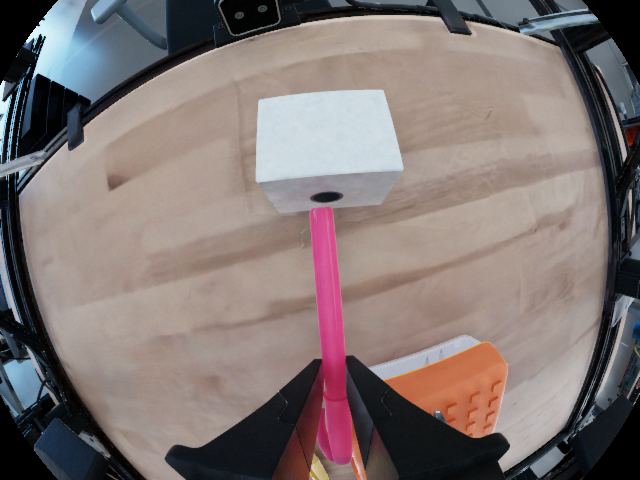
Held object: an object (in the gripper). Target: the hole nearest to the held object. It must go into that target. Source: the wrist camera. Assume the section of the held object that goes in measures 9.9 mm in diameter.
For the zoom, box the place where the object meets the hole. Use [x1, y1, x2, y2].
[210, 150, 380, 320]
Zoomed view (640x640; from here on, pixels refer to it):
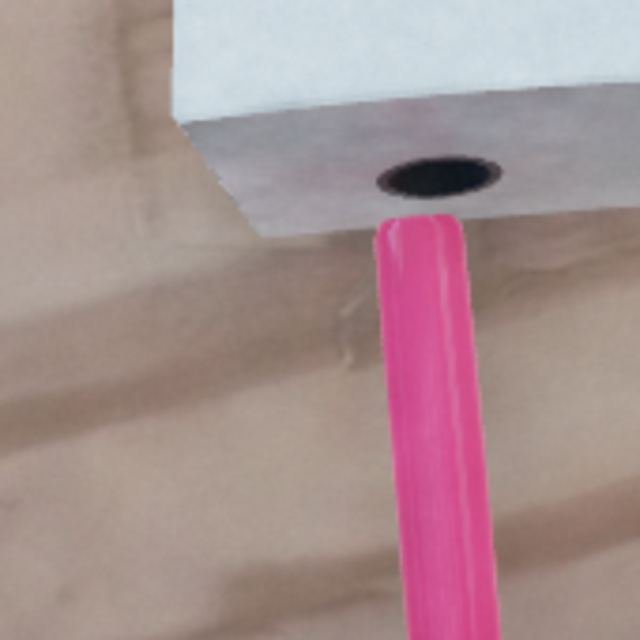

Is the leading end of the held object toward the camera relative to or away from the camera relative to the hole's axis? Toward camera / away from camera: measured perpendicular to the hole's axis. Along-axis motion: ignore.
Toward

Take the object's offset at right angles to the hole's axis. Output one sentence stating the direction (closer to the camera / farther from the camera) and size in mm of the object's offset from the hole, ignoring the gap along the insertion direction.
The object is 6 mm closer to the camera.

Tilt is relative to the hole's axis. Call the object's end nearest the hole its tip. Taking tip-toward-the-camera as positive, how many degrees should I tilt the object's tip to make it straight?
-10.7 degrees

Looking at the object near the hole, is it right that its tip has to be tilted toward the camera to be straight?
No
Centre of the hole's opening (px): (439, 178)
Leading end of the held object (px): (417, 219)
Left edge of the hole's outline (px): (387, 183)
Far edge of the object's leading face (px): (418, 223)
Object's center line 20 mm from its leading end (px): (434, 406)
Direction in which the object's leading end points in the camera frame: [-0.09, -1.00, -0.02]
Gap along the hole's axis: 7 mm
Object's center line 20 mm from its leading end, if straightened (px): (433, 406)
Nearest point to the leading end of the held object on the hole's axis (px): (444, 232)
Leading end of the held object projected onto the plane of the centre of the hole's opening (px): (412, 162)
